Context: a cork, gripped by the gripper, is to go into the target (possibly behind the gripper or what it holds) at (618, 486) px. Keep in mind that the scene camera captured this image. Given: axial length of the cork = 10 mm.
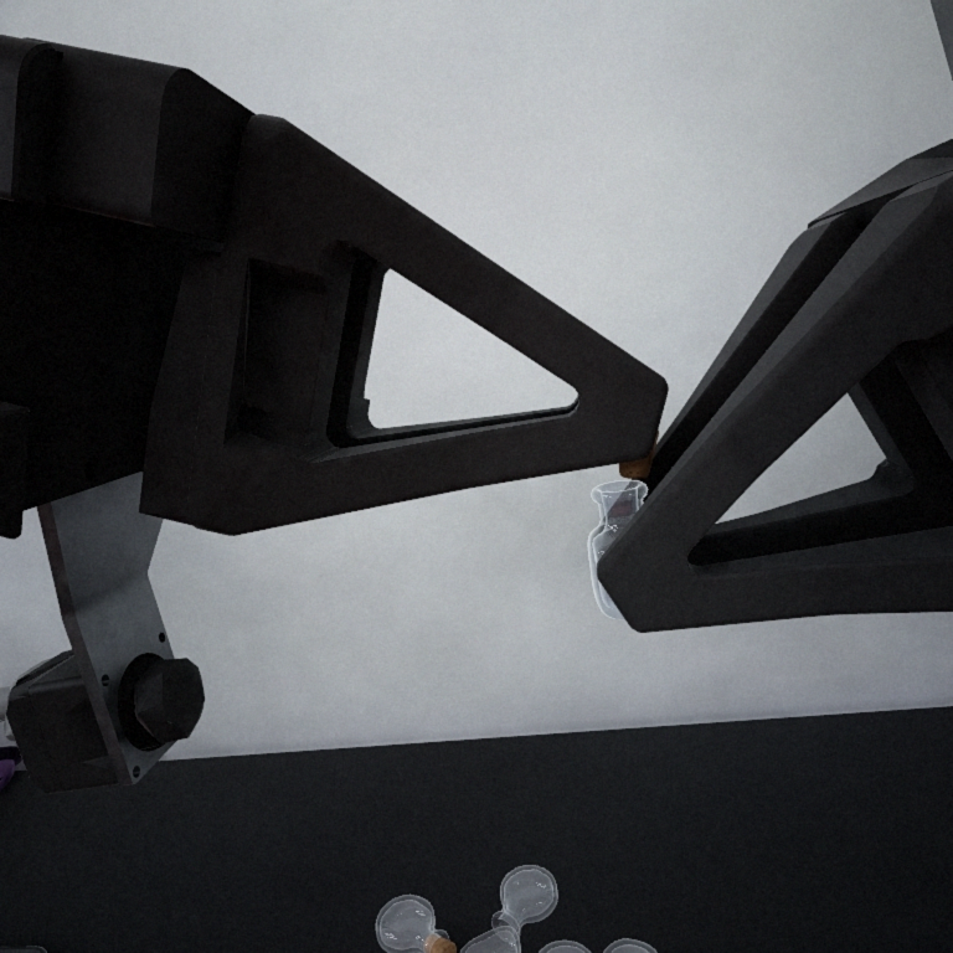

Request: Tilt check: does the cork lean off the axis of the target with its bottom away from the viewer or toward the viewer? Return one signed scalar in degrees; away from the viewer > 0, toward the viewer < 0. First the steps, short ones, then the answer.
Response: Bottom at (633, 478)
10 mm back along its center line: (636, 424)
If it were straight, that would be at (628, 425)
The difference has a component of 1.6 px away from the viewer
At about 0.83 px/mm, that's 1.6 / 0.83 = 1.9 mm
Its top leans asin(1.9 / 10) = 11° that way, so its bottom points toward the viewer
Final answer: -11

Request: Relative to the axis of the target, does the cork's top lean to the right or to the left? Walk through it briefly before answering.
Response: Bottom at (633, 478)
10 mm back along its center line: (636, 424)
If it were straight, that would be at (628, 425)
The difference has a component of 8.5 px to the right
At about 5.54 px/mm, that's 8.5 / 5.54 = 1.5 mm
Its top leans asin(1.5 / 10) = 9° that way, so its bottom points to the left
Final answer: right

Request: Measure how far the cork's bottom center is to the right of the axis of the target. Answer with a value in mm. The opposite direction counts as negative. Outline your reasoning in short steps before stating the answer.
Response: Bottom at (633, 478), target at (618, 486)
Gap along the axis ≈ 1.1 mm
Pushed straight in, it lands at (634, 484)
Its miss has a component of 16.1 px to the right
Scale that way ≈ 5.47 px/mm
Offset = 16.1 / 5.47 = 2.9 mm
Final answer: 2.9

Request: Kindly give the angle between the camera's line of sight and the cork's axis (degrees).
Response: 89 degrees

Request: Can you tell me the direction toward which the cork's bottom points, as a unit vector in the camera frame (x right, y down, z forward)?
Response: [-0.05, 1.00, 0.03]

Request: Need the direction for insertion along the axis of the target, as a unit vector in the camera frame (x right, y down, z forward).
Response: [0.14, 0.97, 0.19]
